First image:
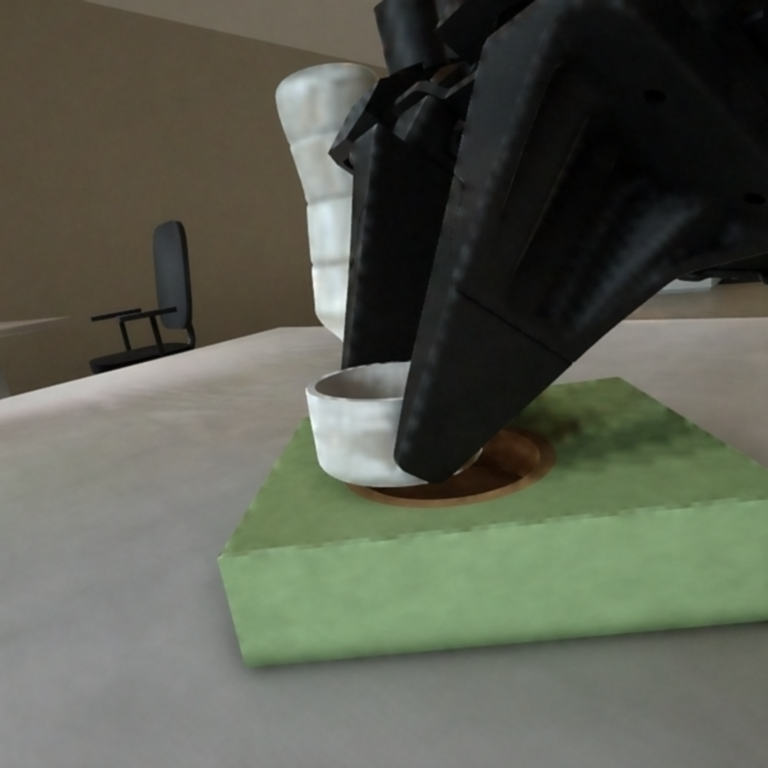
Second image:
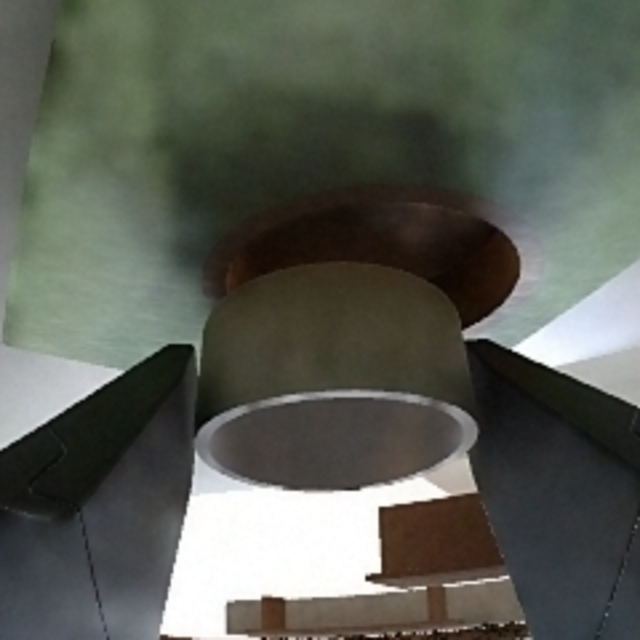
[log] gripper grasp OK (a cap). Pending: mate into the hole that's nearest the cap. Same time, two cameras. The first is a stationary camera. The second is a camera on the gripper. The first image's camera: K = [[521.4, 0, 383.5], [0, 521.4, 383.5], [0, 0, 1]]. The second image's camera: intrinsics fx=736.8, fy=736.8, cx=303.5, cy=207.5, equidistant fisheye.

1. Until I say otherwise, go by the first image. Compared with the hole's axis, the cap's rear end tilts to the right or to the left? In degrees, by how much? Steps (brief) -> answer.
Leading end at (400, 457)
10 mm back along its center line: (397, 417)
If it were straight, that would be at (394, 417)
The difference has a component of 2.6 px to the right
At about 4.29 px/mm, that's 2.6 / 4.29 = 0.6 mm
Its rear end leans asin(0.6 / 10) = 3° that way, so its leading end points to the left
=> Right, 3°
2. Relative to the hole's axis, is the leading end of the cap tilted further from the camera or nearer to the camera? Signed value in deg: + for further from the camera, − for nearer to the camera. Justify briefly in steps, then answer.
If it were straight, the cap would be seen about 68° from end-on
It's seen about 68° from end-on
Its rear end leans 68 - 68 = 0°
=> 0
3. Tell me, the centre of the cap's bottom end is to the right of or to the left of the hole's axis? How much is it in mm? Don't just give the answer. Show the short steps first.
Leading end at (400, 457), hole at (446, 458)
Gap along the axis ≈ 1.1 mm
Pushed straight in, it lands at (401, 461)
Its miss has a component of 45.5 px to the left
Scale that way ≈ 4.24 px/mm
Offset = 45.5 / 4.24 = 10.7 mm
=> Left, 10.7 mm
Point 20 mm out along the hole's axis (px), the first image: (436, 376)
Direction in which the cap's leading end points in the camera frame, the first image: [0.09, 0.97, 0.24]
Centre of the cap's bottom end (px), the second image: (332, 328)
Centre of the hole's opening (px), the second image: (374, 290)
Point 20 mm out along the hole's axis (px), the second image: (382, 428)
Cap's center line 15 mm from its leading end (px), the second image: (335, 421)
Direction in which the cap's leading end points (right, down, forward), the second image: [-0.01, -0.78, 0.63]
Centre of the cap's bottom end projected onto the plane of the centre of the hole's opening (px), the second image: (331, 321)
